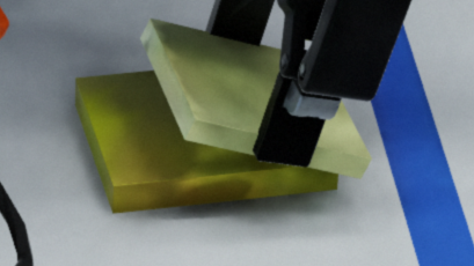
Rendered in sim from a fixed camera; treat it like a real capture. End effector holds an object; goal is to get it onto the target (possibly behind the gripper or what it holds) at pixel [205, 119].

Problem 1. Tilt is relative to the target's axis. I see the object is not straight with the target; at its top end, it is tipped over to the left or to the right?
It is tipped to the right.
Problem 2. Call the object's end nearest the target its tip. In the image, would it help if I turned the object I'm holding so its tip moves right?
Yes
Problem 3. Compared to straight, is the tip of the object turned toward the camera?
Yes
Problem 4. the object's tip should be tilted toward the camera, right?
no
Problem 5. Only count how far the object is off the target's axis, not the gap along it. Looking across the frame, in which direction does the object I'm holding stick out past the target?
To the right.
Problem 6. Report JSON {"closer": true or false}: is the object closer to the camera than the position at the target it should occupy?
{"closer": true}
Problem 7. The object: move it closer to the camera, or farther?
Farther
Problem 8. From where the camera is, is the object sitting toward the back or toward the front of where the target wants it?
front
